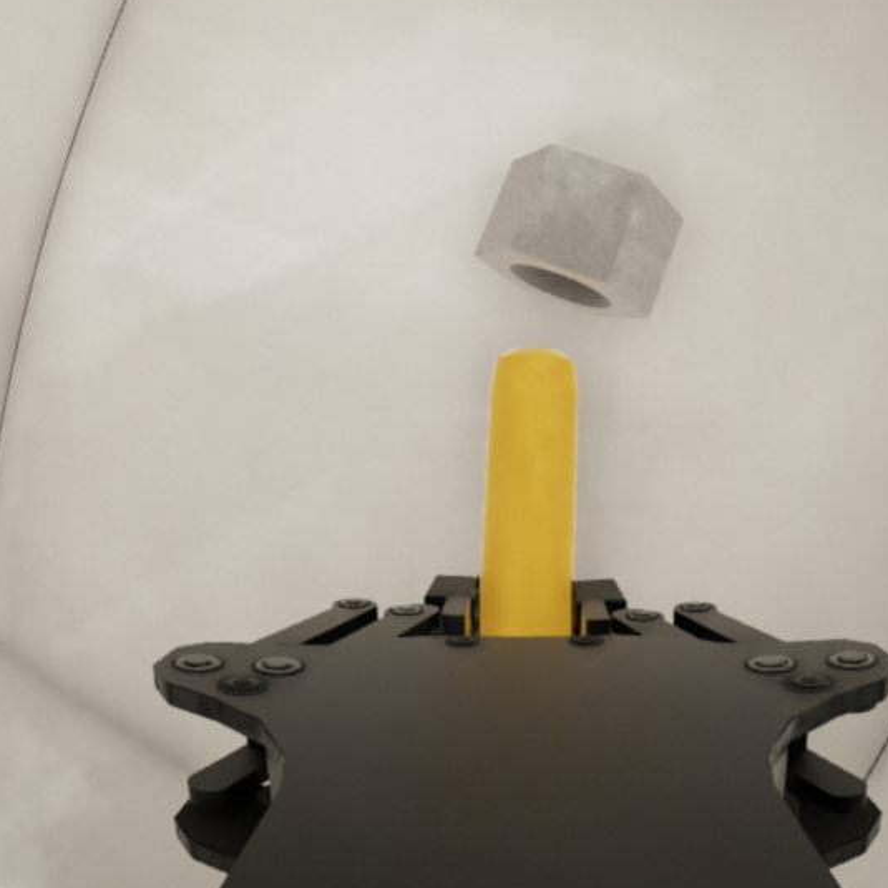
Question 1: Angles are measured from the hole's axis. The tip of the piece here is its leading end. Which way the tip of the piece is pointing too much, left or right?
It points too much to the left.
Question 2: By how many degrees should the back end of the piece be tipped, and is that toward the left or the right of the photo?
19°, toward the left.
